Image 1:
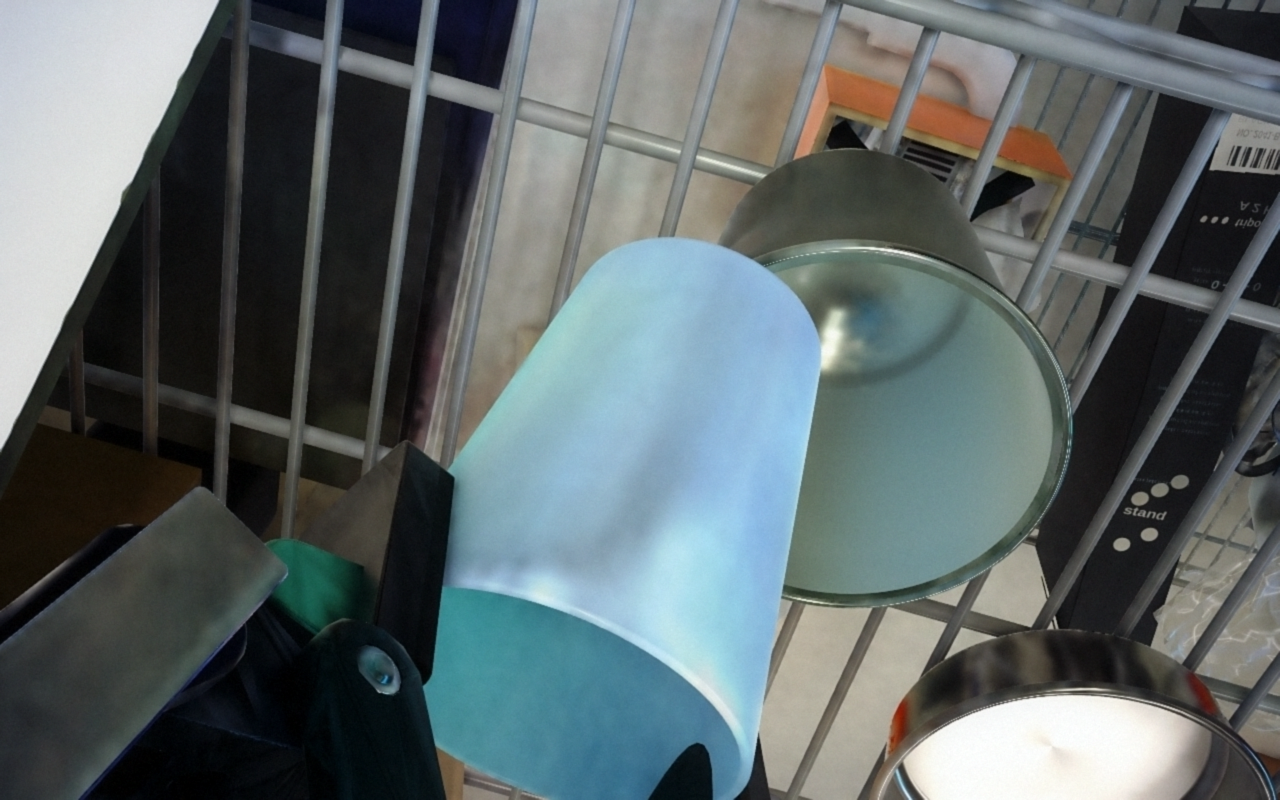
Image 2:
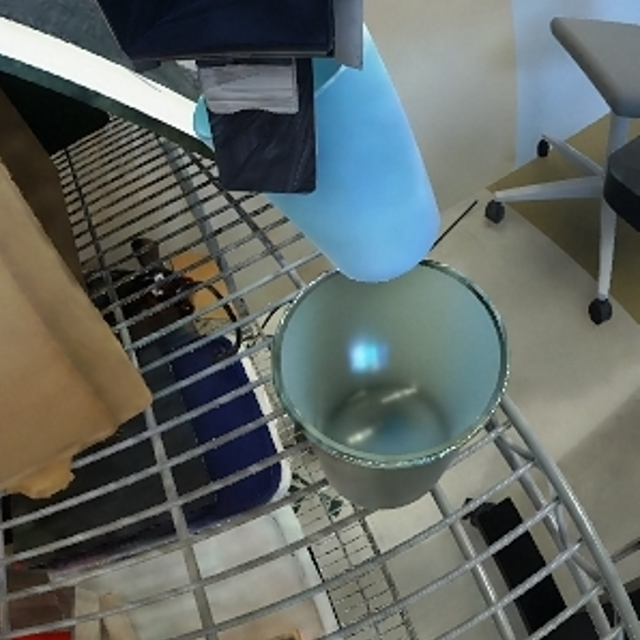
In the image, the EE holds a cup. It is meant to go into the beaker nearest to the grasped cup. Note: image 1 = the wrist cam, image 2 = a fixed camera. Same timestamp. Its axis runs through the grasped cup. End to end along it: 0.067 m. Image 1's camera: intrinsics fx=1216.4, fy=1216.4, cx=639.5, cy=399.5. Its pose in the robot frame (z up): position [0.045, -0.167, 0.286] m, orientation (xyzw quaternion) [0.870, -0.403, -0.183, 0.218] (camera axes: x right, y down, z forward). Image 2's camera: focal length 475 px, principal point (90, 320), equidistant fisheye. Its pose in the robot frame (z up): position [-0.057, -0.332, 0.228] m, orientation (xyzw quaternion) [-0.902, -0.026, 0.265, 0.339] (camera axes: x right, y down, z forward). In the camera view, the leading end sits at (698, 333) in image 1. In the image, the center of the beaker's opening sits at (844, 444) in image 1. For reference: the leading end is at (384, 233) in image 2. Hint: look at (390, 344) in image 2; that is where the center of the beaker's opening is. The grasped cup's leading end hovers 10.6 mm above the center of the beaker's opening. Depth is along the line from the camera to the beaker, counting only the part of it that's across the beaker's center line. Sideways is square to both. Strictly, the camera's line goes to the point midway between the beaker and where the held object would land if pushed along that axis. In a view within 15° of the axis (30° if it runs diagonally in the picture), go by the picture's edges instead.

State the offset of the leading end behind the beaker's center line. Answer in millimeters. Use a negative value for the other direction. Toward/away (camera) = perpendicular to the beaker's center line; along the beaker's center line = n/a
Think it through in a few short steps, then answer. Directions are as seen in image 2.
Image 2: leading end at (384, 233), beaker at (390, 344)
Image 1: leading end at (698, 333), beaker at (844, 444)
Let g be the gap along the axis, d the offset away from image 2's camera, and s the offset to the right in image 2
s ≈ -0.9 mm
In image 2 it looks 35.1 mm out along the axis: 0.59 g + 0.81 d = 35.1
In image 1 it looks -17.1 mm out along the axis: 0.56 g - 0.66 d - 0.51 s = -17.1
Solving: g = 10.6 mm, d = 35.6 mm
So: 35.6
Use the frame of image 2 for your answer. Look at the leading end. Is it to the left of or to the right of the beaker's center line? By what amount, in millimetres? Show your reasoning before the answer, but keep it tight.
Leading end at (384, 233), beaker at (390, 344)
Gap along the axis ≈ 10.6 mm
Pushed straight in, it lands at (386, 257)
Its miss has a component of 2.7 px to the left
Scale that way ≈ 3.03 px/mm
Offset = 2.7 / 3.03 = 0.9 mm
So: left, 0.9 mm
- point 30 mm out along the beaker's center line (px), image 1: (844, 555)
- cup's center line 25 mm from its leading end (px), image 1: (650, 452)
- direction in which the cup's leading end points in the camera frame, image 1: [0.30, -0.72, 0.63]
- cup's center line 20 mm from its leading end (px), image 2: (360, 190)
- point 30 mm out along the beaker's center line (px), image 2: (390, 270)
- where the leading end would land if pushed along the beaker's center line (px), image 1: (704, 301)
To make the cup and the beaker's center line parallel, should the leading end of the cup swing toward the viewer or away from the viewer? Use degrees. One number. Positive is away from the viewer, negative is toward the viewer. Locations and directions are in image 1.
16
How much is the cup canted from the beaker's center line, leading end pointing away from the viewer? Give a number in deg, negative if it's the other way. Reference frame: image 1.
-16
